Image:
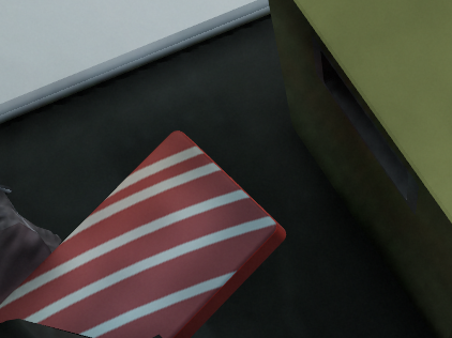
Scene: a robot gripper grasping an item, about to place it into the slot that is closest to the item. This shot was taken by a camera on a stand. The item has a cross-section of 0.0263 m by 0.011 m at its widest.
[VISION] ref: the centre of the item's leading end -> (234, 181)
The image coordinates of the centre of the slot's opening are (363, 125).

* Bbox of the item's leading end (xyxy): [176, 126, 290, 234]
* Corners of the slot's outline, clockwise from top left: (320, 49), (408, 174), (406, 200), (323, 82)
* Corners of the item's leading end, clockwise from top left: (176, 126), (192, 140), (290, 234), (280, 226)
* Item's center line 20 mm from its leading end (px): (154, 262)
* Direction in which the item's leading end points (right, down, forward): [0.69, -0.72, 0.12]
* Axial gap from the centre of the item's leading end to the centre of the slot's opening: 25 mm
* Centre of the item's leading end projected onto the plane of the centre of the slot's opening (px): (352, 111)
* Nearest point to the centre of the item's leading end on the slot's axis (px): (244, 196)
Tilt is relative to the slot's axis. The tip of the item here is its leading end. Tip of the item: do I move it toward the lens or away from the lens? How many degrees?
Away from the lens, 4.8°
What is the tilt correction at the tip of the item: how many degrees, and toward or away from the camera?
4.8° away from the camera
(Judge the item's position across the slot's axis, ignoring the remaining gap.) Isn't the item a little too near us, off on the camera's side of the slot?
No
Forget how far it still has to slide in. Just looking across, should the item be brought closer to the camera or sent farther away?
closer
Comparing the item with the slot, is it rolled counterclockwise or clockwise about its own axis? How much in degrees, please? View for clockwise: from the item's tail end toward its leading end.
4.4° clockwise
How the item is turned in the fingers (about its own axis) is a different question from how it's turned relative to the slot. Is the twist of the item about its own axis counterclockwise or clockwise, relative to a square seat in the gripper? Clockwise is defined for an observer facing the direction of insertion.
Clockwise
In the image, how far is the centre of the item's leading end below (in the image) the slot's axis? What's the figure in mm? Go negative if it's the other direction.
-3
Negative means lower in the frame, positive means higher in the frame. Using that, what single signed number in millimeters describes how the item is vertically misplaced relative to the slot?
+3 mm
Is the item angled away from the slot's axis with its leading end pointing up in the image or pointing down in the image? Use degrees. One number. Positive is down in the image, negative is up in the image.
-15.3
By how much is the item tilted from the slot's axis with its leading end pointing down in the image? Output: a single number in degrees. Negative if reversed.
-15.3
